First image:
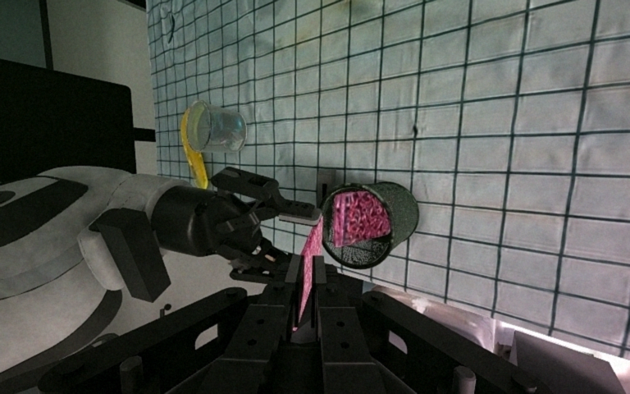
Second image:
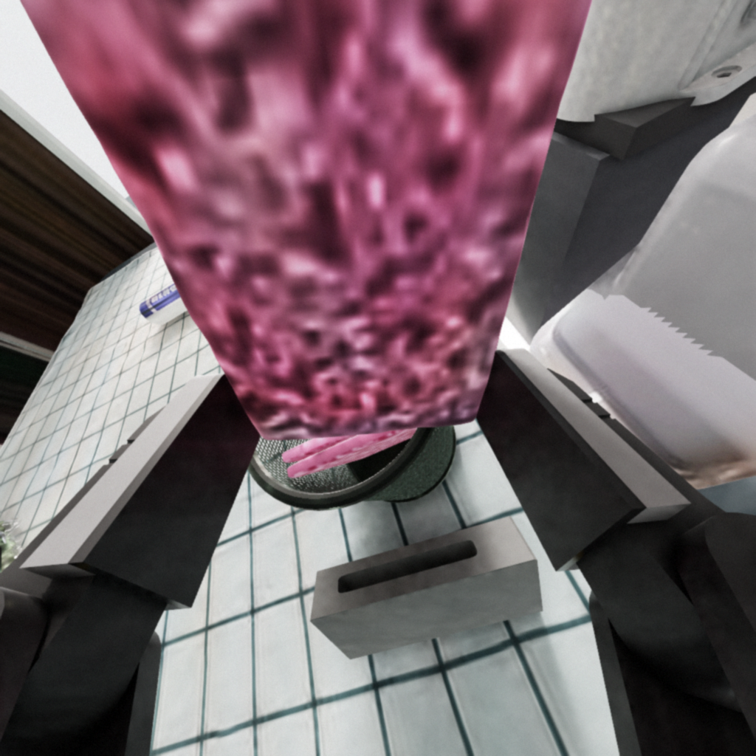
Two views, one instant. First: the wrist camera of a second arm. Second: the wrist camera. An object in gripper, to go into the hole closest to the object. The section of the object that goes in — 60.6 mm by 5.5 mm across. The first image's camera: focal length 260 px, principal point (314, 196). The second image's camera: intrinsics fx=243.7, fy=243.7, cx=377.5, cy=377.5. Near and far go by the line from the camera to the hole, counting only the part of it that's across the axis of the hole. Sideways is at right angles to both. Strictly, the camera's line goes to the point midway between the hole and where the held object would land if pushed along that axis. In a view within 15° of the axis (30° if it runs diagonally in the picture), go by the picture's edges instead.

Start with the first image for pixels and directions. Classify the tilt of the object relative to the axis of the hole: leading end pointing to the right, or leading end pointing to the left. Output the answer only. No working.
right
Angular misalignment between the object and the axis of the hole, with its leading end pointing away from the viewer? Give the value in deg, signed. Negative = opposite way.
-15
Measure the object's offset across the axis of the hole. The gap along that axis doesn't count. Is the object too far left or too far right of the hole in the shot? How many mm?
Left, 2.6 mm
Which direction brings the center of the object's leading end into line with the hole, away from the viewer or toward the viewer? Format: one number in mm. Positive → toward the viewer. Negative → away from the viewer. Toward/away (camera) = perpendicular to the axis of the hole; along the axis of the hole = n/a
+11.9
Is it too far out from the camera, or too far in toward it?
Too far out from the camera, 11.9 mm.
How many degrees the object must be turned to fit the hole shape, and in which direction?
3° counterclockwise
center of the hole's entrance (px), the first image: (324, 206)
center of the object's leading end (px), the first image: (320, 237)
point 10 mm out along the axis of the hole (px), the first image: (323, 208)
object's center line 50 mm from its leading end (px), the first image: (306, 270)
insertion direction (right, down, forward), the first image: [0.05, -0.25, 0.97]
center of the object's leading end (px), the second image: (370, 429)
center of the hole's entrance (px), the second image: (405, 566)
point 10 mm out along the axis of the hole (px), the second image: (398, 553)
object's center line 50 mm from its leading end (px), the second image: (344, 220)
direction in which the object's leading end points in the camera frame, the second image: [0.07, 0.80, 0.60]
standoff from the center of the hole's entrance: 74.6 mm
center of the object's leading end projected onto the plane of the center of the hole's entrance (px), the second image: (433, 566)
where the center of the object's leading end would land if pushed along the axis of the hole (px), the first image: (321, 214)
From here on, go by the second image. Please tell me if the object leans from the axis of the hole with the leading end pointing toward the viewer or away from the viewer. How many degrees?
away, 16 degrees
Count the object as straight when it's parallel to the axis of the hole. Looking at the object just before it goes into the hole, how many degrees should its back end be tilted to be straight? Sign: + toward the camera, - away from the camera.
-16°
